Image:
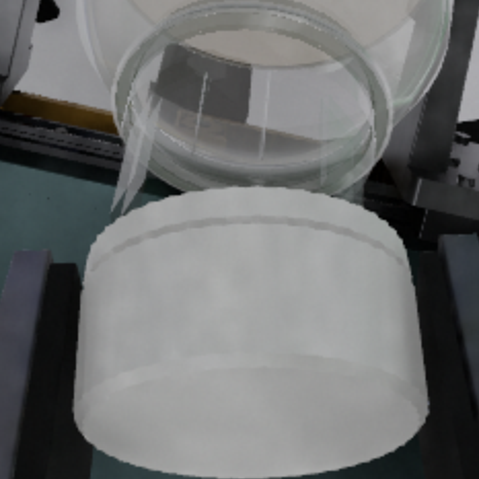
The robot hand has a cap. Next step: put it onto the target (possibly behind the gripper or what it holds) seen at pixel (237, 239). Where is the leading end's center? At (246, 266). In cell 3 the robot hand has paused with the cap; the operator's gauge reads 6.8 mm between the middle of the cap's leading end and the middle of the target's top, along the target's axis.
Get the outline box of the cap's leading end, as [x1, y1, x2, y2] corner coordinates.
[87, 185, 406, 329]
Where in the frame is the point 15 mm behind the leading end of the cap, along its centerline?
(250, 395)
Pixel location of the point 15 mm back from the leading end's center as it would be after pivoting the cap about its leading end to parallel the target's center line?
(235, 384)
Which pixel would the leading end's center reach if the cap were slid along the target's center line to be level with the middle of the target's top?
(251, 220)
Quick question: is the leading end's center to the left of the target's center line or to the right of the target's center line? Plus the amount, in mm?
right, 1.5 mm
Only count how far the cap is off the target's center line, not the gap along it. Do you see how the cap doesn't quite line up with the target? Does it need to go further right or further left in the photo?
It needs to go further left.
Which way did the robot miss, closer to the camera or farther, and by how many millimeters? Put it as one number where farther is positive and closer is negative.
-4.2 mm
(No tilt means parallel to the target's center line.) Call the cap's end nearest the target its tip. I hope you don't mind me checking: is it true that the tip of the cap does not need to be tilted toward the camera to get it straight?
Yes
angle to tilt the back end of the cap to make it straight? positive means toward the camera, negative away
+10°
